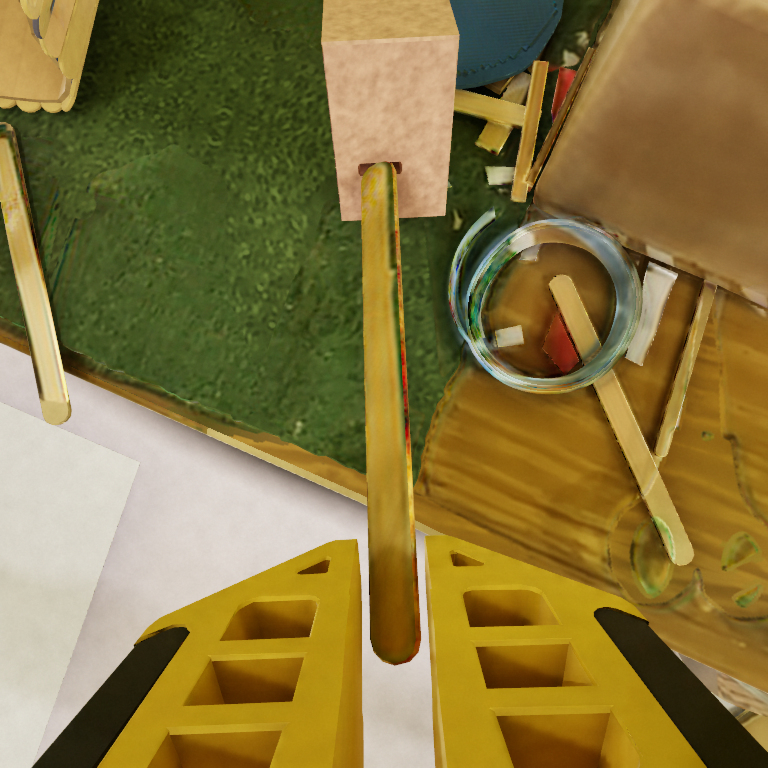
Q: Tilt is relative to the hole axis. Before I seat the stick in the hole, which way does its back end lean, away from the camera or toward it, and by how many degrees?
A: Away from the camera, by 13 degrees.
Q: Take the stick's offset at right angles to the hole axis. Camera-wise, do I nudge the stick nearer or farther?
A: farther
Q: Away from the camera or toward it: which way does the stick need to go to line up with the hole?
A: away
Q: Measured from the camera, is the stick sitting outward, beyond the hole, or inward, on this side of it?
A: Inward
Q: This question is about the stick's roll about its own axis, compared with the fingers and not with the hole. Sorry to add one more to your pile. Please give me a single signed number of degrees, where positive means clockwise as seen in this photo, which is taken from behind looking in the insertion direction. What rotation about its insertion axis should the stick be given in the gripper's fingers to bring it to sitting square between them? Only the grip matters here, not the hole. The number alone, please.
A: 26
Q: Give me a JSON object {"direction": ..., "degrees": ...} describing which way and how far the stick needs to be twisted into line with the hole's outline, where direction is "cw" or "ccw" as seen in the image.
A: {"direction": "cw", "degrees": 27}
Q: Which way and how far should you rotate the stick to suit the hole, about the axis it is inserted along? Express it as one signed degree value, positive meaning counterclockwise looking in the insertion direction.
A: -27°
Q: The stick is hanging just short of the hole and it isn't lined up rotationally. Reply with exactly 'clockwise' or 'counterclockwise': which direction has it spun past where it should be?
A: counterclockwise
